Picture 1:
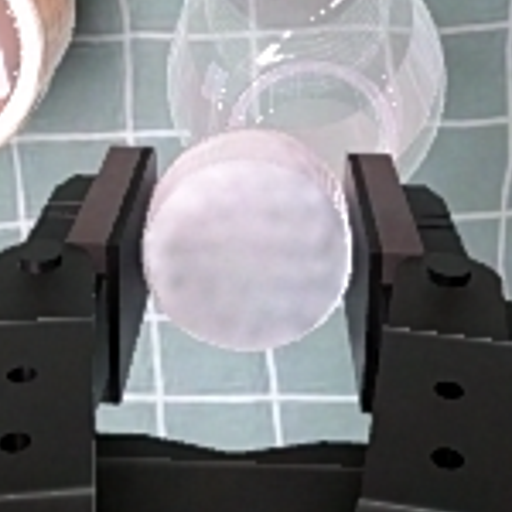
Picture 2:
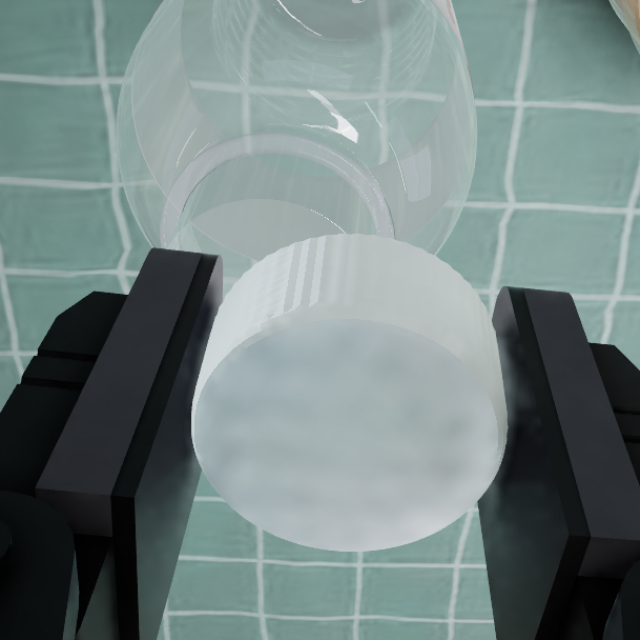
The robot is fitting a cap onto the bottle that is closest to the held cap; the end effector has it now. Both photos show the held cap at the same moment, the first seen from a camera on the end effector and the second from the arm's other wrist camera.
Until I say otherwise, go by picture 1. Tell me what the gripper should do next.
Shift the cap 11 mm to the right and 2 mm toward the viewer. Then guide it straight on.
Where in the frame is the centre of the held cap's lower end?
(248, 219)
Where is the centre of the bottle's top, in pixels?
(314, 171)
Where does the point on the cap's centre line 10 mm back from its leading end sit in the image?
(247, 248)
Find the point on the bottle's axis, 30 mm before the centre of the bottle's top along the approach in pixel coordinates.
(322, 255)
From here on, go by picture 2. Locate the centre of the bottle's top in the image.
(267, 297)
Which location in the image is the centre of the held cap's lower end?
(354, 360)
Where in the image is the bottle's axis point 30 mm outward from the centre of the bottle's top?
(231, 467)
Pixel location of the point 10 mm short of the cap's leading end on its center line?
(350, 419)
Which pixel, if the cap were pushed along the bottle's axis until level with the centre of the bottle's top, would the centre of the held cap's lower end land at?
(357, 291)
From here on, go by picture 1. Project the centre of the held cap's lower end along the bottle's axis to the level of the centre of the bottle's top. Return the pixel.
(250, 182)
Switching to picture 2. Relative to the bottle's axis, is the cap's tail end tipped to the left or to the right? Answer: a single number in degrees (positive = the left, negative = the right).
0.5
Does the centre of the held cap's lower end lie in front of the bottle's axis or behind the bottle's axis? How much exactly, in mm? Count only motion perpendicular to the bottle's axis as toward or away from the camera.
in front, 3 mm
